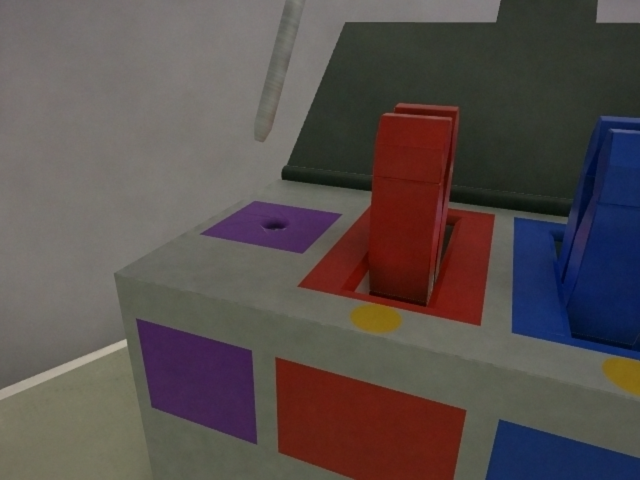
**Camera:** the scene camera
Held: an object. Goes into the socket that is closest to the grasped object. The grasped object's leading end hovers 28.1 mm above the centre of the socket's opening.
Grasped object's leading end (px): (259, 141)
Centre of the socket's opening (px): (275, 223)
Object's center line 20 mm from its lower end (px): (278, 68)
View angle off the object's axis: 89.0 deg
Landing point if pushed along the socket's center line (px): (262, 235)

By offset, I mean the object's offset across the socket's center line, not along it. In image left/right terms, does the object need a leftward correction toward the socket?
No

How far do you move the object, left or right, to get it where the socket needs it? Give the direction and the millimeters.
4.0 mm right

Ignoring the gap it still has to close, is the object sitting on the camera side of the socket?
Yes

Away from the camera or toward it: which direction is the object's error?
Toward the camera.

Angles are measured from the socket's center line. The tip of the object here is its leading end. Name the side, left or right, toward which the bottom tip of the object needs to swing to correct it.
right

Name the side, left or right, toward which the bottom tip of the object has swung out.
left

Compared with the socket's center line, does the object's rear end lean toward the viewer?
No

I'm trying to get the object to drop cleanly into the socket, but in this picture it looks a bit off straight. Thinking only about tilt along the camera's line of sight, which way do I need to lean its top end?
Toward the camera
